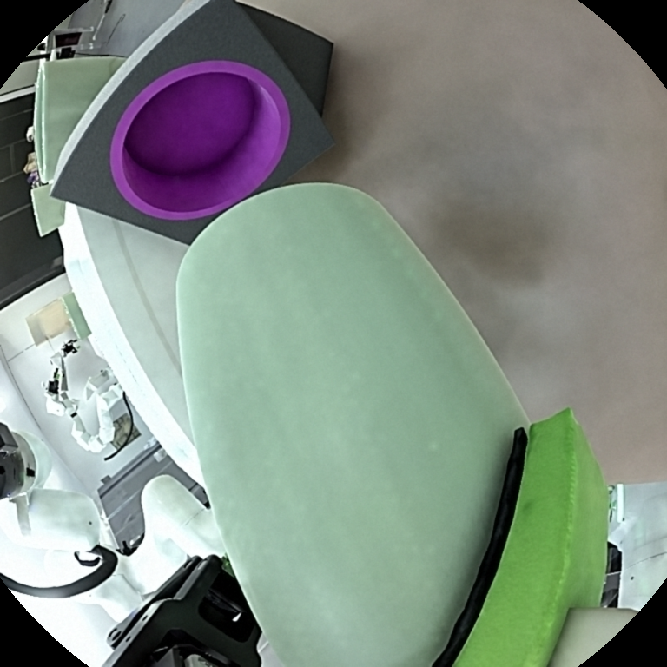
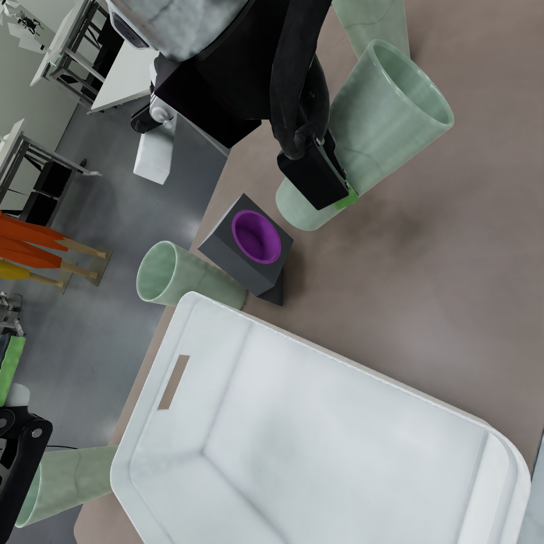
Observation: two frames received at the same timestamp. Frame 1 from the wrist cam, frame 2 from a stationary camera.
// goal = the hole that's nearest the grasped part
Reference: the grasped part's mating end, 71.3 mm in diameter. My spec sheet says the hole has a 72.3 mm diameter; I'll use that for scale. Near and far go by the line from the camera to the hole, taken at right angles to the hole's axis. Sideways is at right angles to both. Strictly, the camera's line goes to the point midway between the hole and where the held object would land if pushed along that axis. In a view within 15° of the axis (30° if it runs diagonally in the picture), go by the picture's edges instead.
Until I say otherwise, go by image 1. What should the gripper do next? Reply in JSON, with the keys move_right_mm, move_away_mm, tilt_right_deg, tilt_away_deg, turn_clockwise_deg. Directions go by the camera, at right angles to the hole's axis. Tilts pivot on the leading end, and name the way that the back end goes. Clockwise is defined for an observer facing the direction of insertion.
{"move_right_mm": -5.0, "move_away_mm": -4.1, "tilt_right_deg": 7, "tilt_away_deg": 6, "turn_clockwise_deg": 0}
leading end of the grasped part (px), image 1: (288,272)
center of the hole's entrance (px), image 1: (204,149)
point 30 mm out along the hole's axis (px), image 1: (222,185)
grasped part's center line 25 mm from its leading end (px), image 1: (318,346)
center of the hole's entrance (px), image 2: (257,236)
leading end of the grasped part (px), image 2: (299,207)
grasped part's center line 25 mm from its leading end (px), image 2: (311,194)
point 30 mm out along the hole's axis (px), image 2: (271,225)
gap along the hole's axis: 74.7 mm
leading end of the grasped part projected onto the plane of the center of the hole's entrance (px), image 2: (261,237)
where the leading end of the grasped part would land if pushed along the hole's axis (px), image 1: (217,150)
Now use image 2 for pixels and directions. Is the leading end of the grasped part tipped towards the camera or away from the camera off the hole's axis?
away
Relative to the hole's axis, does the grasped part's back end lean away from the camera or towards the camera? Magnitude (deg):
6.7° towards
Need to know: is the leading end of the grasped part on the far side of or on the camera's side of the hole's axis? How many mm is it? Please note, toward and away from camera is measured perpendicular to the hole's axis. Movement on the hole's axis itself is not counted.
4.6 mm to the far side
